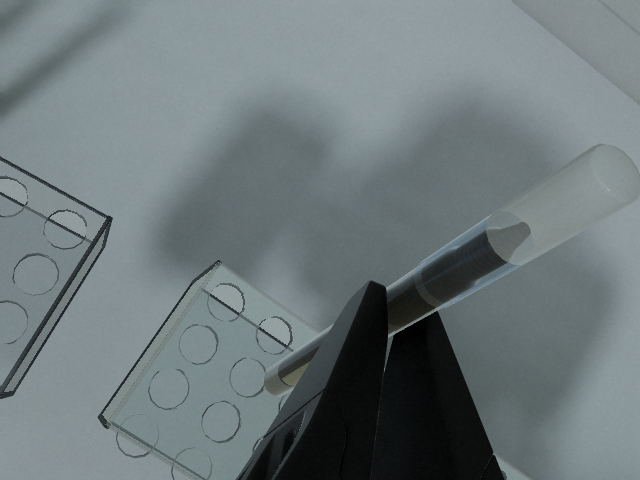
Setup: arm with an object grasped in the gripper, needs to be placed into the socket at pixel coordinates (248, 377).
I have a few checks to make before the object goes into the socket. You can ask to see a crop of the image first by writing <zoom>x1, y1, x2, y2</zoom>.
<zoom>200, 340, 330, 470</zoom>
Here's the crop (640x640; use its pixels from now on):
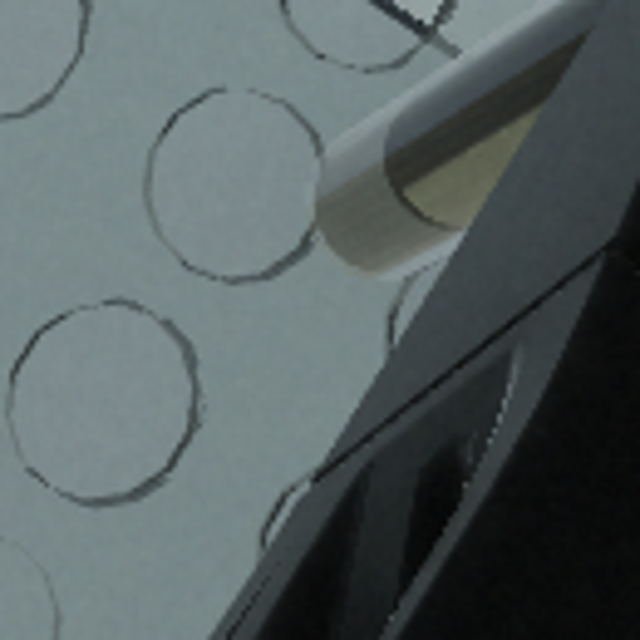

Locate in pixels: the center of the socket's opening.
(240, 183)

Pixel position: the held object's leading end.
(376, 205)

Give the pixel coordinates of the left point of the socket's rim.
(148, 183)

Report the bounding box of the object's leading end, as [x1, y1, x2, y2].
[304, 130, 445, 281]

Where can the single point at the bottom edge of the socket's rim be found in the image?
(238, 279)

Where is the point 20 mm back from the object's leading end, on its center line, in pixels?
(504, 126)

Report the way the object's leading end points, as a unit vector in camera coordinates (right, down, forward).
[-0.42, 0.41, 0.81]

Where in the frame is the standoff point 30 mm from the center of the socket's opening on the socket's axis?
(373, 178)

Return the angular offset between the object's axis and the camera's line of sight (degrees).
25°

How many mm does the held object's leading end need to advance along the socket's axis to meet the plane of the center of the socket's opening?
Can't tell exactly from nearly end-on: roughly 0 to 10 mm. A look from the side would help.

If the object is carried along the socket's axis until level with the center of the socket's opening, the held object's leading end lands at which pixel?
(352, 205)

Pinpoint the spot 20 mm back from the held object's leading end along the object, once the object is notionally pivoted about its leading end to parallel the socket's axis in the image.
(475, 204)

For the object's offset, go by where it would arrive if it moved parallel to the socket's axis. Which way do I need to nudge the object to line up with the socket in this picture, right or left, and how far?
Left, 7 mm

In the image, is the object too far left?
No

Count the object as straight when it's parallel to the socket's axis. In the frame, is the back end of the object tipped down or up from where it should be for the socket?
up

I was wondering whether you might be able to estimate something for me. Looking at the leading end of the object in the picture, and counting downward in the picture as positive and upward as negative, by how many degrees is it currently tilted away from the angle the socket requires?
+13°

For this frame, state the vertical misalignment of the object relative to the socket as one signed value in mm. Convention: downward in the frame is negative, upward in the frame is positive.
-1 mm

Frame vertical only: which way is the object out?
Toward the bottom

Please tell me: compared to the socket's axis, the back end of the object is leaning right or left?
right

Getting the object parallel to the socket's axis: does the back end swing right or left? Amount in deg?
left, 5°
